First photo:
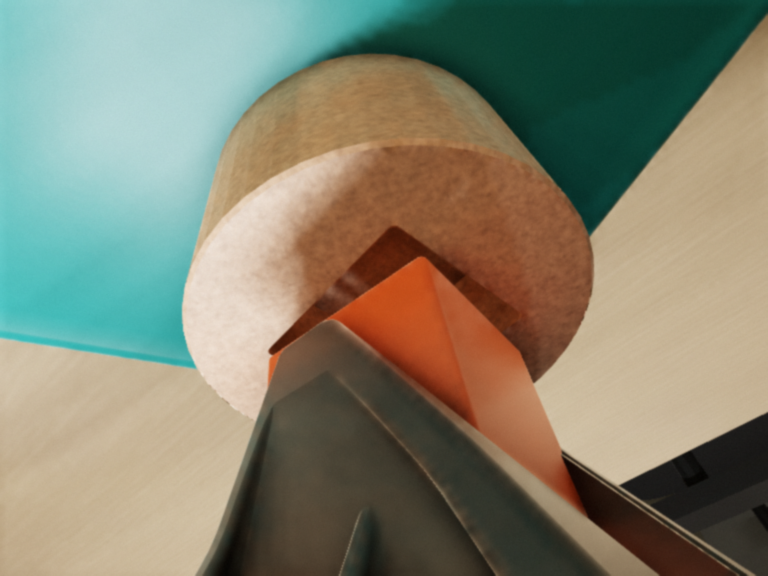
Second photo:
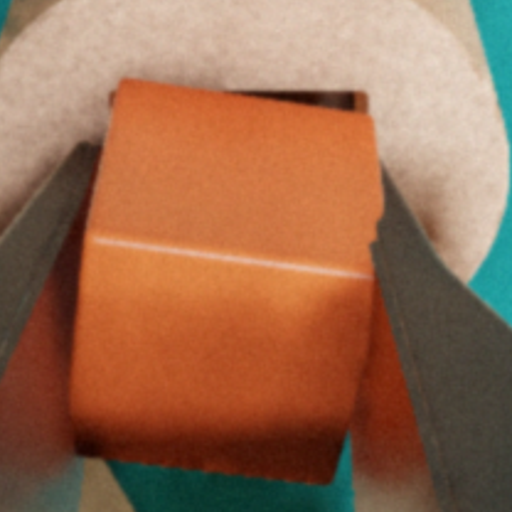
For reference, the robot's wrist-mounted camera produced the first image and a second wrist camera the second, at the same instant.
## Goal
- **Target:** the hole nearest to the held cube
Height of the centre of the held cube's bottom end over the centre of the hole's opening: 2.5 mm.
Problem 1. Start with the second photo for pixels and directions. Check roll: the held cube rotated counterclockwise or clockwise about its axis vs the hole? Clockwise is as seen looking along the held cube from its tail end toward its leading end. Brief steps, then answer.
Across its leading end, its midline runs from x=105, y=180 to x=349, y=215
Matched to the hole, that would run from x=105, y=196 to x=351, y=199
So it's rolled about 9° clockwise
Answer: Clockwise

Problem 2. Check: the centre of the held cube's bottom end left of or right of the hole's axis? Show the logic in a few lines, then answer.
Leading end at x=228, y=197, hole at x=239, y=195
Gap along the axis ≈ 2.5 mm
Pushed straight in, it lands at x=229, y=185
Its miss has a component of 10.9 px left
Scale that way ≈ 8.23 px/mm
Offset = 10.9 / 8.23 = 1.3 mm
Answer: Left

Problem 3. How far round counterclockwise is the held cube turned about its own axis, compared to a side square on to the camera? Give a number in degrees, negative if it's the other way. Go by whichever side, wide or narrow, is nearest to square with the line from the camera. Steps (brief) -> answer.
Across its leading end, its midline runs from x=105, y=180 to x=349, y=215
Square to the camera, that would run from x=105, y=190 to x=351, y=205
So it's rolled about 6° clockwise
Answer: -6

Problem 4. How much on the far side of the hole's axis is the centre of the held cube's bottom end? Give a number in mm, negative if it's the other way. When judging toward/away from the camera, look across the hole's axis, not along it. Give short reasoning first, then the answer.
The second photo: leading end at x=228, y=197, hole at x=239, y=195
The first photo: leading end at x=398, y=353, hole at x=397, y=333
Let g be the gap along the axis, d the offset away from the second photo's camera, and s the offset to the right in the second photo
s ≈ -1.3 mm
In the second photo it looks 0.3 mm out along the axis: 0.62 g + 0.79 d + 0.01 s = 0.3
In the first photo it looks 3.1 mm out along the axis: 0.73 g - 0.41 d - 0.55 s = 3.1
Solving: g = 2.4 mm, d = -1.5 mm
Answer: -1.5

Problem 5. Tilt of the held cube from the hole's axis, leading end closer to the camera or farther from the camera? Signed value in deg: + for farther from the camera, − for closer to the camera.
+2

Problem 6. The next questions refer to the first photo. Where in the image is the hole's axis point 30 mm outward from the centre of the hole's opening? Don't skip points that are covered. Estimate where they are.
x=437, y=516

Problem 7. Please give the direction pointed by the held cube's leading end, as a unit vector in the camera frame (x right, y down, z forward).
[-0.12, -0.67, 0.73]

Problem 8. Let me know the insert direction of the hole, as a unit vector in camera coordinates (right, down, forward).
[-0.14, -0.64, 0.75]

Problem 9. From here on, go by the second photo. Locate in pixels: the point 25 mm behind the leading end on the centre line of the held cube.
x=219, y=341

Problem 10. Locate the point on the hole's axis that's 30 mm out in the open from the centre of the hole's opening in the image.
x=235, y=377

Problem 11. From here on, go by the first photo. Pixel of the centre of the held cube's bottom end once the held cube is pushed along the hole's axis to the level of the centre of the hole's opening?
x=396, y=341
